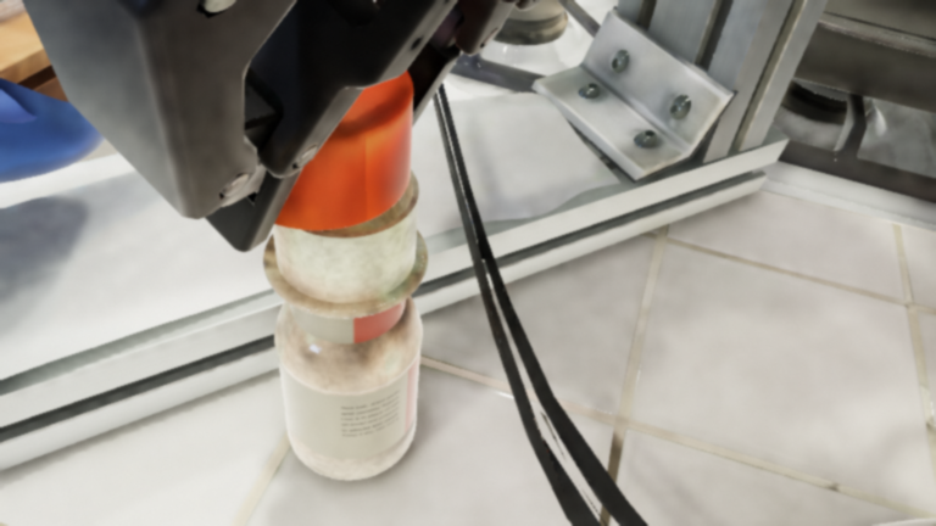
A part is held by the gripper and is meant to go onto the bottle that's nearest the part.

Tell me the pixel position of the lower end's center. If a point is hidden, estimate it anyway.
(321, 171)

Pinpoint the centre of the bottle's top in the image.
(344, 187)

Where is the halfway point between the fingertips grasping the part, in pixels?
(297, 170)

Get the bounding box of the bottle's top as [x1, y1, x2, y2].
[268, 143, 418, 237]

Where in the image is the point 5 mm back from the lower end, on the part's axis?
(319, 154)

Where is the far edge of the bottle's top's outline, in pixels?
(341, 142)

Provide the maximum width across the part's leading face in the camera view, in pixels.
182 px

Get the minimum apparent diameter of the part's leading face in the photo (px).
111 px

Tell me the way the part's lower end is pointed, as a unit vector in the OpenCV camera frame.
[-0.08, 0.71, 0.70]

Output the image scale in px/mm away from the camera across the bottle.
2.5

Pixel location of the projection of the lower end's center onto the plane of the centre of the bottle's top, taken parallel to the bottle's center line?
(322, 200)

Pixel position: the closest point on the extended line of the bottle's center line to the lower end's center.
(343, 158)

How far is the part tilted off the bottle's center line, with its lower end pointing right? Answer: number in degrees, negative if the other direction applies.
+0.5

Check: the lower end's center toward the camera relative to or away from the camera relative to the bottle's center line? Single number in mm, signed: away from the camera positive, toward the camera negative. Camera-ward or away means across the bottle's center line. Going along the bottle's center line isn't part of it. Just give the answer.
-4.9

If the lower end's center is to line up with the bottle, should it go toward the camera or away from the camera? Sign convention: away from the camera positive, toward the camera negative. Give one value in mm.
+4.9
